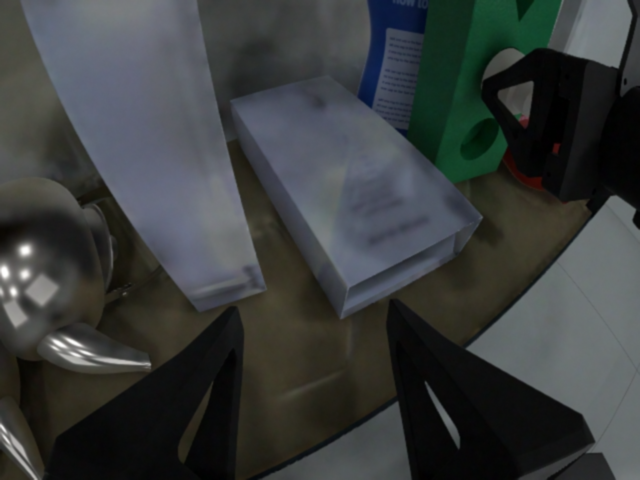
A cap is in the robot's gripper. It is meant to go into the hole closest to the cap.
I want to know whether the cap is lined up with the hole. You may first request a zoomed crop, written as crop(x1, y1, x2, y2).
crop(450, 20, 560, 130)
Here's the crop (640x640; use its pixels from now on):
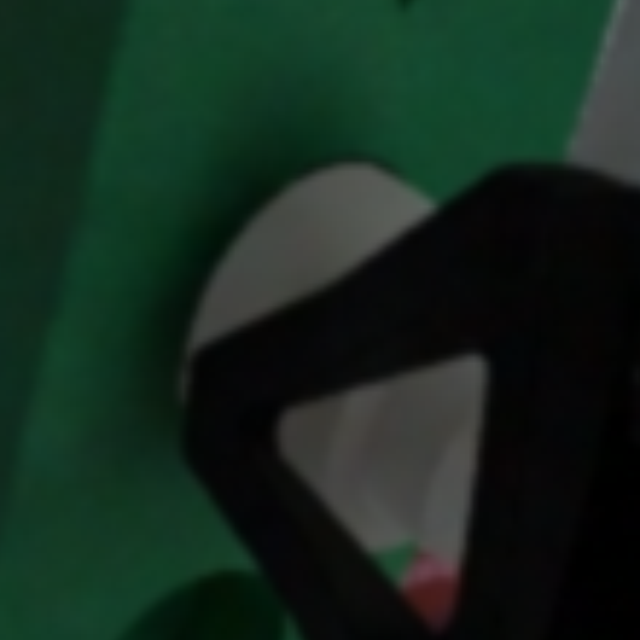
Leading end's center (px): [308, 326]
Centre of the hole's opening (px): [310, 315]
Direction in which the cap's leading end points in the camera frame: [-0.34, -0.77, 0.53]
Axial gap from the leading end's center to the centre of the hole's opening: 6.7 mm
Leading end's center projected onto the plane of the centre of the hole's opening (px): [273, 300]
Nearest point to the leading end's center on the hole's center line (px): [345, 340]

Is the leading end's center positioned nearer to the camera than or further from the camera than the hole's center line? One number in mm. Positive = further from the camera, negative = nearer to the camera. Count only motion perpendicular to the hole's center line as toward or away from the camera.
-9.0

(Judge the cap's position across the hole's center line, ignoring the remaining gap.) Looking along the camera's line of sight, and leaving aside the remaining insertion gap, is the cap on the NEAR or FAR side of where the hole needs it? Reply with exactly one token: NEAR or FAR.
NEAR
